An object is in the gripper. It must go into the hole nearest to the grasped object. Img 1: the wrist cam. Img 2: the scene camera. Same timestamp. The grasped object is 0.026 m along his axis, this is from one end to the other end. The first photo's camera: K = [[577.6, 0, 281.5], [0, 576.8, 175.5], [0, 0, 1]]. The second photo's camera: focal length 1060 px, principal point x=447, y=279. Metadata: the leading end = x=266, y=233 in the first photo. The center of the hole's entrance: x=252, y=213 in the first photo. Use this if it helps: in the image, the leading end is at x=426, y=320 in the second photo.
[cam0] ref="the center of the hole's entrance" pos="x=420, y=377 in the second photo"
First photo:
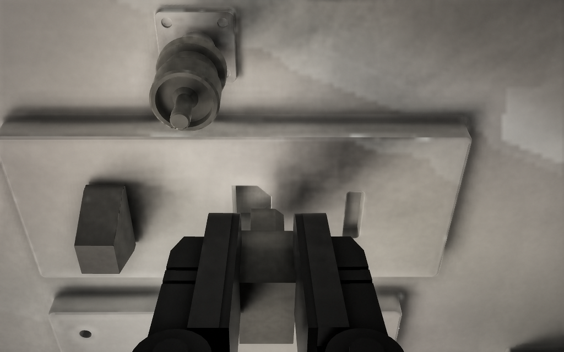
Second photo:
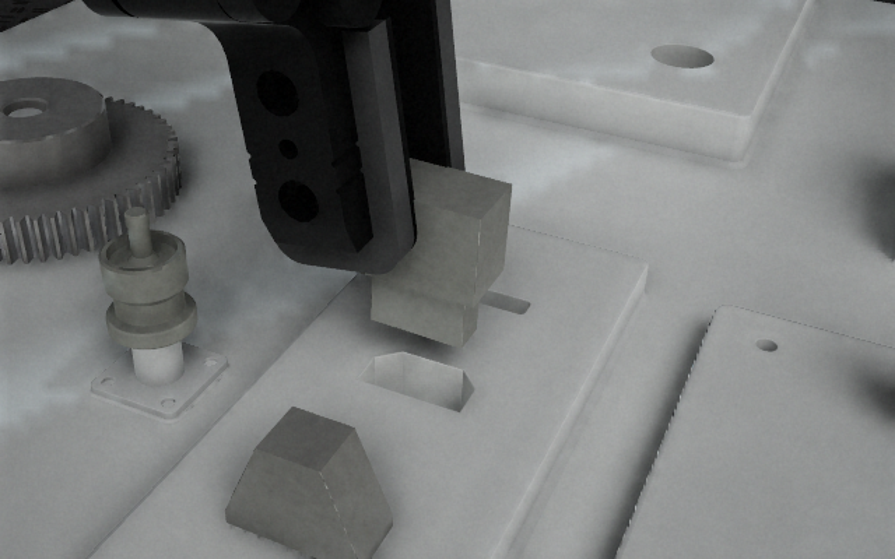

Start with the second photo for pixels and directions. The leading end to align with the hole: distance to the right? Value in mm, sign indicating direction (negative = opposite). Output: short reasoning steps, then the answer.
Leading end at x=426, y=320, hole at x=420, y=377
Gap along the axis ≈ 8.8 mm
Pushed straight in, it lands at x=424, y=362
Its miss has a component of 3.7 px to the right
Scale that way ≈ 5.92 px/mm
Offset = 3.7 / 5.92 = 0.6 mm
Answer: -0.6
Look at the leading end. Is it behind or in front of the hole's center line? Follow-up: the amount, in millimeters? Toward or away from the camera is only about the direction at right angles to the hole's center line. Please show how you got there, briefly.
The second photo: leading end at x=426, y=320, hole at x=420, y=377
The first photo: leading end at x=266, y=233, hole at x=252, y=213
Let g be the gap along the axis, d the offset away from the second photo's camera, and s the offset to the right in the second photo
s ≈ 0.6 mm
In the second photo it looks 9.3 mm out along the axis: 0.78 g + 0.63 d = 9.3
In the first photo it looks 3.9 mm across the axis (right is positive): 0.9 d + 0.45 s = 3.9
Solving: g = 8.7 mm, d = 4.0 mm
Answer: 4.0 mm behind
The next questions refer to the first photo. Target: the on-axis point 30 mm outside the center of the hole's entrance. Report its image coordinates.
x=248, y=300
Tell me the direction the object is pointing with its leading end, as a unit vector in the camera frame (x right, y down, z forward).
[-0.02, -0.62, 0.79]
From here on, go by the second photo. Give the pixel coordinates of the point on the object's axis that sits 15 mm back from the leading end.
x=430, y=244
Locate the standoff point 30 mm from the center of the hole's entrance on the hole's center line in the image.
x=425, y=223
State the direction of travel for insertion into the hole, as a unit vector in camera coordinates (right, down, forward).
[-0.04, 0.83, 0.56]
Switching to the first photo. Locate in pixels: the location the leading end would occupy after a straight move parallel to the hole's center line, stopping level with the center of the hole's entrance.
x=267, y=210
